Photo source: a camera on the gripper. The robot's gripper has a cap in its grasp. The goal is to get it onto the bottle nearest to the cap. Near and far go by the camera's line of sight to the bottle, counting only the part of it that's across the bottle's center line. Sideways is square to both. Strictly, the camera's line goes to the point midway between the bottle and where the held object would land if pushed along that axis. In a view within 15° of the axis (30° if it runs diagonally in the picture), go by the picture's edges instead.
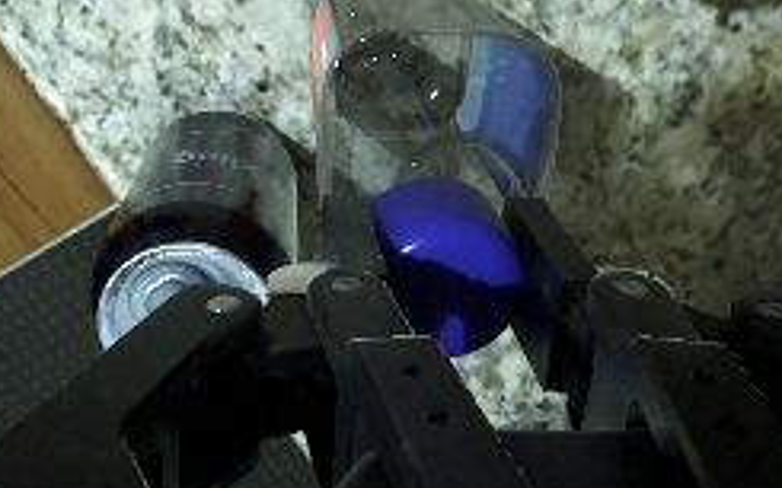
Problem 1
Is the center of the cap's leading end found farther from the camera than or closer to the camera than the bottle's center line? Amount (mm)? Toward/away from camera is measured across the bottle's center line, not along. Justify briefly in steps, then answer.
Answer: Leading end at (425, 246), bottle at (471, 221)
Gap along the axis ≈ 13.3 mm
Pushed straight on, it lands at (416, 220)
Its miss has a component of 21.4 px closer to the camera
Scale that way ≈ 4.21 px/mm
Offset = 21.4 / 4.21 = 5.1 mm
Final answer: Closer, 5.1 mm
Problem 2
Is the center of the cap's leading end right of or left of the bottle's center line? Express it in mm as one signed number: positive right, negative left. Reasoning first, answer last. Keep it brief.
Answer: Leading end at (425, 246), bottle at (471, 221)
Gap along the axis ≈ 13.3 mm
Pushed straight on, it lands at (416, 220)
Its miss has a component of 50.5 px left
Scale that way ≈ 4.75 px/mm
Offset = 50.5 / 4.75 = 10.6 mm
Final answer: -10.6
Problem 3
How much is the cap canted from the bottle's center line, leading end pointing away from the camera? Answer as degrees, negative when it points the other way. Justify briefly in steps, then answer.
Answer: Leading end at (425, 246)
20 mm back along its center line: (446, 301)
If it were straight, that would be at (441, 294)
The difference has a component of 9.1 px farther from the camera
At about 4.85 px/mm, that's 9.1 / 4.85 = 1.9 mm
Its tail end leans asin(1.9 / 20) = 5° that way, so its leading end points closer to the camera
Final answer: -5
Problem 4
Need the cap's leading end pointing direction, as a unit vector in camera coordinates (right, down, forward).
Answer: [-0.02, -0.48, 0.88]
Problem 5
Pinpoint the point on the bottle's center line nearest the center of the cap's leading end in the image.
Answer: (484, 248)
